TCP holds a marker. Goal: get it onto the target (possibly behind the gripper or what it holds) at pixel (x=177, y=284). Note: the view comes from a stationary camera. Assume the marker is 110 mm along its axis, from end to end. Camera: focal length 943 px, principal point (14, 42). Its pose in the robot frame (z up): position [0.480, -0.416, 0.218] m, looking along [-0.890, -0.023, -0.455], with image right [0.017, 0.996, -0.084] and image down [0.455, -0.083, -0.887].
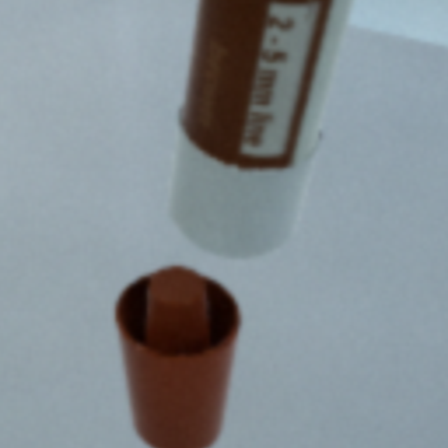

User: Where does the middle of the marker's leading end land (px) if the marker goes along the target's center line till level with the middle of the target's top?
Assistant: (229, 299)
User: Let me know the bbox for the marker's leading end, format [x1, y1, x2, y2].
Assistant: [166, 165, 297, 263]
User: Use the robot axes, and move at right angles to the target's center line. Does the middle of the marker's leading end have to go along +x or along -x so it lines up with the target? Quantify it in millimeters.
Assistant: 4 mm -x
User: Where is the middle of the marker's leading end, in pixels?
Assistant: (231, 211)
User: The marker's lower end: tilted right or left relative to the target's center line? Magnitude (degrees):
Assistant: 6° left
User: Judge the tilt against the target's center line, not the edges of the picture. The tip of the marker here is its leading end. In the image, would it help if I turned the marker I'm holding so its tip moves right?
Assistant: Yes
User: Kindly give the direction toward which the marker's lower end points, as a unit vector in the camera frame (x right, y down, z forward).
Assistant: [0.01, 0.79, 0.61]
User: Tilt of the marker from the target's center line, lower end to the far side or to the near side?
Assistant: far side
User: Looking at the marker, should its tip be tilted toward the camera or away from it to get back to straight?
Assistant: toward
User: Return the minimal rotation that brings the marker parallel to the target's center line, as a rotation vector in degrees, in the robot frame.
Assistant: [4, -11, 0]
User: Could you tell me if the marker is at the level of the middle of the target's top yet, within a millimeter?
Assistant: no
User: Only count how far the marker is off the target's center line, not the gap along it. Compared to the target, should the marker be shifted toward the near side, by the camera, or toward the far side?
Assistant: Toward the far side, 3 mm.
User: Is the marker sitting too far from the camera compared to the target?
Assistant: No
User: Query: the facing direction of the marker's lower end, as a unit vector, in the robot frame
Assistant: [-0.19, -0.07, -0.98]
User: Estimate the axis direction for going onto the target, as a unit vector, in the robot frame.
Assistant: [0.00, 0.00, -1.00]
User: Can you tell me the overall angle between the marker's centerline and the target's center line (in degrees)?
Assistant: 11
